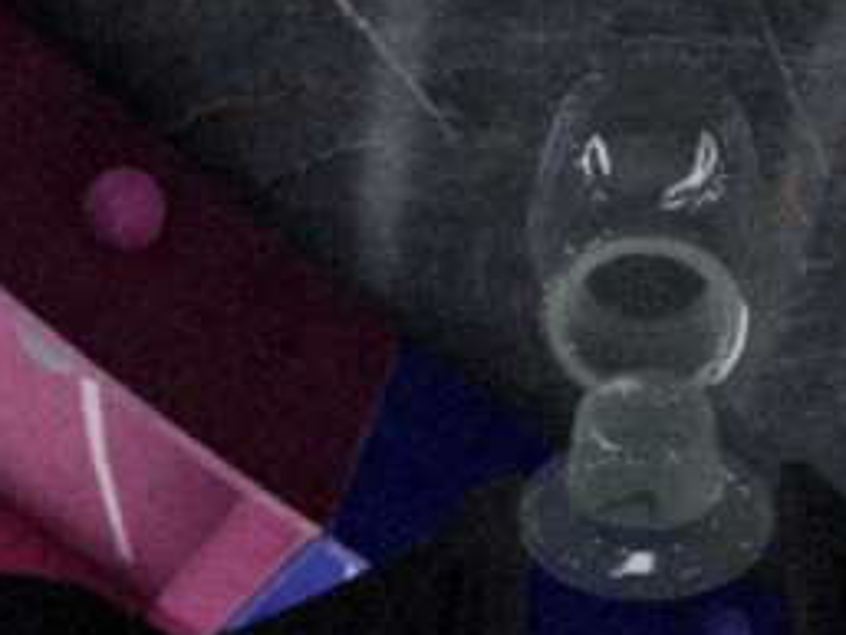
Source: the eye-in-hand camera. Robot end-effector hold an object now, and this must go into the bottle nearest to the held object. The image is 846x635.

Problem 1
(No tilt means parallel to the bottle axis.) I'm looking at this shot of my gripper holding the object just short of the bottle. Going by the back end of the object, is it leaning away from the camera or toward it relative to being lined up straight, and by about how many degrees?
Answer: Away from the camera, 9°

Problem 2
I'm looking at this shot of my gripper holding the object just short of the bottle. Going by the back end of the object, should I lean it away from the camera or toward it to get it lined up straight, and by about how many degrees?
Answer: Toward the camera, 9°

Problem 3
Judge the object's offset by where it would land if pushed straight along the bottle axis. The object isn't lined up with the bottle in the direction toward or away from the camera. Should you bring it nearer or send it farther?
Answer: Nearer

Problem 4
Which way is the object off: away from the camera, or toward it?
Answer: away

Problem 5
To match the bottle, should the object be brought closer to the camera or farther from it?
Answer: Closer
